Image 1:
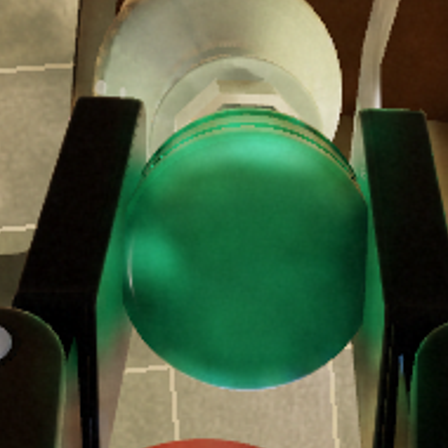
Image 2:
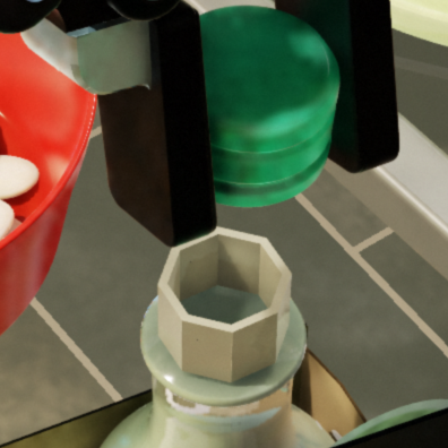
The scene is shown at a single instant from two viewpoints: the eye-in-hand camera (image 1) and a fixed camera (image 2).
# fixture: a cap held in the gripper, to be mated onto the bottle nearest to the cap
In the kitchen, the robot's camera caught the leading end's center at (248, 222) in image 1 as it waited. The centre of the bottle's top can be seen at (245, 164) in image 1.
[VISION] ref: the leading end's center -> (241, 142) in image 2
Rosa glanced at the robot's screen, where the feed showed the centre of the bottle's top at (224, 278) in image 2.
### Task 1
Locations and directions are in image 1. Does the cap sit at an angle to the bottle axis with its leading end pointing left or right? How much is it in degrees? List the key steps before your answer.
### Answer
Leading end at (248, 222)
10 mm back along its center line: (247, 247)
If it were straight, that would be at (255, 248)
The difference has a component of 8.0 px left
At about 9.82 px/mm, that's 8.0 / 9.82 = 0.8 mm
Its back end leans asin(0.8 / 10) = 5° that way, so its leading end points right
=> 5° right
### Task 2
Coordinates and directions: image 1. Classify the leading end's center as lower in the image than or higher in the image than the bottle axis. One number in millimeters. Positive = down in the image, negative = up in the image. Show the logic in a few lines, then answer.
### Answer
Leading end at (248, 222), bottle at (245, 164)
Gap along the axis ≈ 31.5 mm
Pushed straight on, it lands at (229, 162)
Its miss has a component of 2.5 px up in the image
Scale that way ≈ 7.16 px/mm
Offset = 2.5 / 7.16 = 0.3 mm
=> -0.3
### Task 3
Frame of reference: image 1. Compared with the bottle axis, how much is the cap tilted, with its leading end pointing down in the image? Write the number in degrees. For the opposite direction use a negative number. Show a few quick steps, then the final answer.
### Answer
Leading end at (248, 222)
10 mm back along its center line: (247, 247)
If it were straight, that would be at (255, 248)
The difference has a component of 1.2 px up in the image
At about 9.64 px/mm, that's 1.2 / 9.64 = 0.1 mm
Its back end leans asin(0.1 / 10) = 1° that way, so its leading end points down in the image
=> +1
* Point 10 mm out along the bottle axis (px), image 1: (251, 180)
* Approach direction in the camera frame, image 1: [-0.10, -0.09, 0.99]
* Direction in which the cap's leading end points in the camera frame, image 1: [-0.02, -0.08, 1.00]
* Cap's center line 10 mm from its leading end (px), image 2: (247, 96)
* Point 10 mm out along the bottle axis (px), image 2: (225, 238)
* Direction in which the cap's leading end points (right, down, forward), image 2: [-0.03, 0.58, 0.81]
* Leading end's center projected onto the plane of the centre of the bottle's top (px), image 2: (237, 274)
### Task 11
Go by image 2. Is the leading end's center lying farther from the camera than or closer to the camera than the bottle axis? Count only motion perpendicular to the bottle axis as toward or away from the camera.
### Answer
Farther
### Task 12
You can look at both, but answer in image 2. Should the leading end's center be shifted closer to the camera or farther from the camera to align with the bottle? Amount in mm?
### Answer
0.9 mm closer
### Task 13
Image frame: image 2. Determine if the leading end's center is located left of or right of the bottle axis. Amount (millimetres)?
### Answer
2.0 mm right
